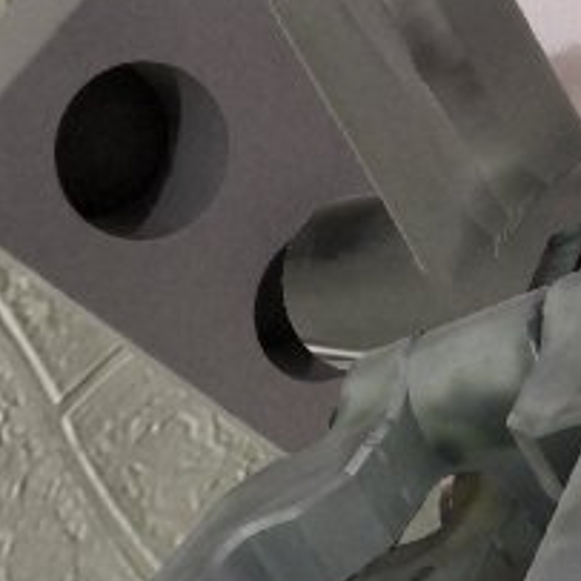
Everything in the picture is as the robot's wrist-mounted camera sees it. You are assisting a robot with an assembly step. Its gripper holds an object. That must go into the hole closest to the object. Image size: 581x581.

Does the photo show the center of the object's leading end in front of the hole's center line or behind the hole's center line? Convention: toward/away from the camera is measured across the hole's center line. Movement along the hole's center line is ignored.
In front
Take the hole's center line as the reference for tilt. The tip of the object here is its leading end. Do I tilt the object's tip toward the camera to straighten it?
Yes.
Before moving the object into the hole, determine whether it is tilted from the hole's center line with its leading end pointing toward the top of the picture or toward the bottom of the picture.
Down
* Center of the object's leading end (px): (360, 282)
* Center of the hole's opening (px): (327, 304)
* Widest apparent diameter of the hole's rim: 162 px
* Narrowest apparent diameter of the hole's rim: 135 px
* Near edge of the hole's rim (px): (260, 280)
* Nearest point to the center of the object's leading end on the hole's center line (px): (415, 337)
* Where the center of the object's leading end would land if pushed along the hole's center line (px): (274, 253)
